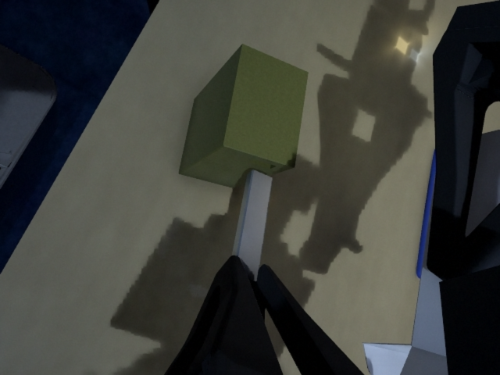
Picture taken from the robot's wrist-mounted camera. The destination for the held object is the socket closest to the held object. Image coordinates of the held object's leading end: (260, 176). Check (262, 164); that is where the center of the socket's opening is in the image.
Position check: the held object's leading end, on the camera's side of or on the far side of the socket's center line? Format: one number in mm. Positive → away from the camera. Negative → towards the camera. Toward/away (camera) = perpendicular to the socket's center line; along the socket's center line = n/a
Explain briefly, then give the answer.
Leading end at (260, 176), socket at (262, 164)
Gap along the axis ≈ 6.5 mm
Pushed straight in, it lands at (262, 164)
Its miss has a component of 0.2 px towards the camera
Scale that way ≈ 0.56 px/mm
Offset = 0.2 / 0.56 = 0.4 mm
Final answer: -0.4
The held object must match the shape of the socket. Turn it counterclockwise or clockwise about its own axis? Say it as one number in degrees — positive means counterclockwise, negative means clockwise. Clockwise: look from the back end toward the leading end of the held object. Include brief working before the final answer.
Across its leading end, its midline runs from (249, 172) to (270, 180)
Matched to the socket, that would run from (250, 171) to (270, 180)
So it's rolled about 1° counterclockwise
Final answer: -1
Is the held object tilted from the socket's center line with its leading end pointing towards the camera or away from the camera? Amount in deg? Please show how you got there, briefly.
If it were straight, the held object would be seen about 76° from end-on
It's seen about 57° from end-on
Its back end leans 76 - 57 = 19° towards the camera, so its leading end points away from the camera
Final answer: away, 19 deg
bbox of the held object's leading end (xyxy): [247, 169, 273, 183]
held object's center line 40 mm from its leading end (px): (247, 251)
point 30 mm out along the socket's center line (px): (252, 222)
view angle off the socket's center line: 74 deg
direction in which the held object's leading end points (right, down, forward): [0.15, -0.84, 0.52]
